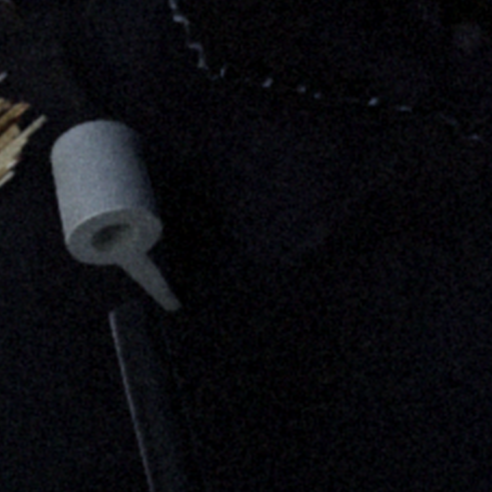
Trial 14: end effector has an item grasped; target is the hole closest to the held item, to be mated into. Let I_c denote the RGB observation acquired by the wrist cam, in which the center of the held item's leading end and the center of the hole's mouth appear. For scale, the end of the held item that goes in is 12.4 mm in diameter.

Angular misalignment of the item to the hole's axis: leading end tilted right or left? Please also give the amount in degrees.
right, 0.6°

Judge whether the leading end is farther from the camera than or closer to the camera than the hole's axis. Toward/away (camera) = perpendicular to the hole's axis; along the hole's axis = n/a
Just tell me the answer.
farther
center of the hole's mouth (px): (115, 238)
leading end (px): (133, 311)
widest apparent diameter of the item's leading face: 49 px
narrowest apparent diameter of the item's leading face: 22 px
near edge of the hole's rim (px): (111, 224)
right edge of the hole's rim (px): (139, 232)
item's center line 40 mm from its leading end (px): (171, 463)
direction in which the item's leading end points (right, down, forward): [-0.27, -0.82, 0.50]
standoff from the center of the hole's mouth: 21.0 mm
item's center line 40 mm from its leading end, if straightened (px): (173, 463)
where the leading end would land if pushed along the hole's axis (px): (117, 242)
